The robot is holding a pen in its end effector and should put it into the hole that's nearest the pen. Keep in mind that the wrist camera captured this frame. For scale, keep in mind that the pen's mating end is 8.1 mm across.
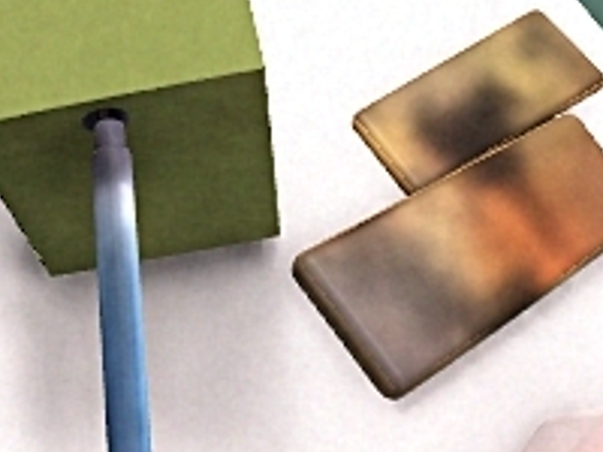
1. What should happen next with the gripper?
Tilt the pen's back end 3.5° to the right and 5.3° toward the viewer, pivoting on its leading end. Shift the pen 0.6 mm to the left and 2.7 mm away from the viewer. Then slide it straight in.
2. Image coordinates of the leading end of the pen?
[109, 125]
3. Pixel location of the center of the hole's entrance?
[105, 120]
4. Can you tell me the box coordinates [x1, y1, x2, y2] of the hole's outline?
[84, 109, 126, 131]
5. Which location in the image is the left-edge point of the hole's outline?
[84, 123]
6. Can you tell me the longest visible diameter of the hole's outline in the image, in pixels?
42 px
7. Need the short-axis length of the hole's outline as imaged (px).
22 px
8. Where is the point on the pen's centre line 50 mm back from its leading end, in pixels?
[124, 366]
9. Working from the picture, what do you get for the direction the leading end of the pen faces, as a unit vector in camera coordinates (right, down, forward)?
[-0.05, -0.96, 0.28]
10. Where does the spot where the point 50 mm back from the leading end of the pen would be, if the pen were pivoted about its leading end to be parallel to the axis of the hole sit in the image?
[139, 358]
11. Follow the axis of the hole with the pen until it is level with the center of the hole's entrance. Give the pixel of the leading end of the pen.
[107, 113]
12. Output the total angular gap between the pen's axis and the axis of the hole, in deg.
6.3°
